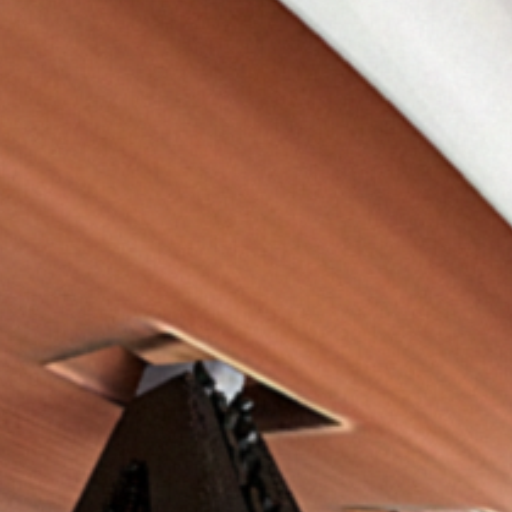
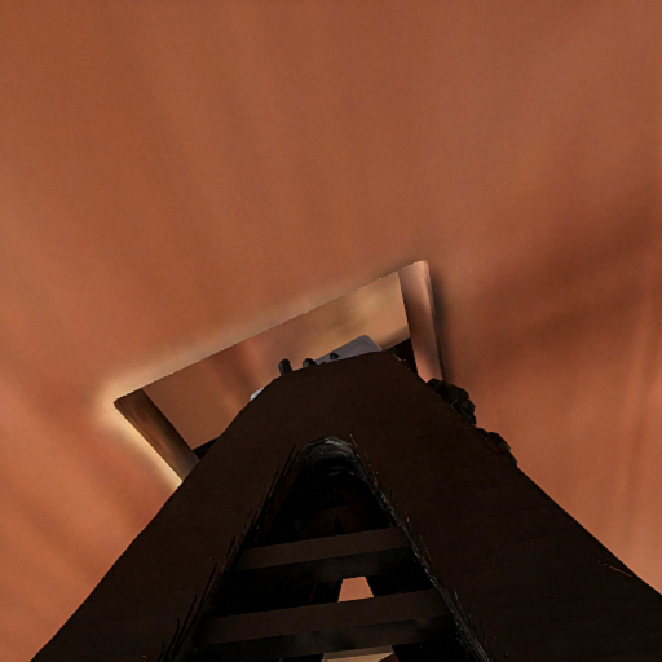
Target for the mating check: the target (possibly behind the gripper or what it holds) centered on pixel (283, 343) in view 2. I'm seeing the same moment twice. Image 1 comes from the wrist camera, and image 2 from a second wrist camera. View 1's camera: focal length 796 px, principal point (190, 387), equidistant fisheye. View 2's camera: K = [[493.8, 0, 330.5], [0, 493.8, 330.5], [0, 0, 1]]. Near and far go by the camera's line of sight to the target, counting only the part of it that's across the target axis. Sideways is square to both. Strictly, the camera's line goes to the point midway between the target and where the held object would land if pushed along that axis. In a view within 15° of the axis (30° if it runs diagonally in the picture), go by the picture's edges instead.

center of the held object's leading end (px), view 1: (196, 369)
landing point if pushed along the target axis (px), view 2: (311, 358)
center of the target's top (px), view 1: (231, 355)
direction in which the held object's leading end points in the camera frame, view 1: [0.32, -0.91, 0.25]
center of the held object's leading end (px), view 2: (319, 374)
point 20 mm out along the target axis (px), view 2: (335, 450)
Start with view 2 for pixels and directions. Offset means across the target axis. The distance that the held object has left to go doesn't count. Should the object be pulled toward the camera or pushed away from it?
pulled
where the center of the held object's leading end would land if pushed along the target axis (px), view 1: (202, 347)
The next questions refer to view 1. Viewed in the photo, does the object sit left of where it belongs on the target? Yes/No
Yes
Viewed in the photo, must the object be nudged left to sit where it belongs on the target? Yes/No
No
